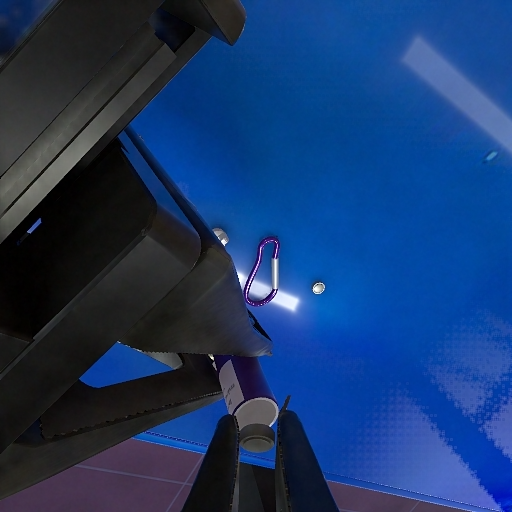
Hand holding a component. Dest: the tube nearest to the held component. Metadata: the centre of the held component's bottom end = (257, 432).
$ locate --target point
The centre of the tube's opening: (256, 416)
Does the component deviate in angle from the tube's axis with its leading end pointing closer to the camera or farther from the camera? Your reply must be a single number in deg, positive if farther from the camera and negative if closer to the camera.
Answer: -10
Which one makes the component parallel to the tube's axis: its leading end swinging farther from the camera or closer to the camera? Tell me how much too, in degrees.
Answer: farther, 10 degrees
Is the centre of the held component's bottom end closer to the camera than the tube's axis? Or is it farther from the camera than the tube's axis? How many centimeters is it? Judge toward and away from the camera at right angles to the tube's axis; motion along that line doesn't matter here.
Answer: farther, 0.01 cm
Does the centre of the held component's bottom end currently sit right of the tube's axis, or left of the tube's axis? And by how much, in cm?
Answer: left, 0.10 cm
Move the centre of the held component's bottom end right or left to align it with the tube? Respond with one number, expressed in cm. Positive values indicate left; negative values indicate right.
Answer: -0.10
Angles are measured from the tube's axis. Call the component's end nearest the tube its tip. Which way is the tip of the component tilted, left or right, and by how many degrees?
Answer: Right, 18 degrees
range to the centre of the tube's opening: 11.3 cm
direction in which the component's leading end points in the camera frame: [0.02, -0.61, 0.79]
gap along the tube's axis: 0.48 cm
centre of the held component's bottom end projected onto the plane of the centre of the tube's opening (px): (252, 417)
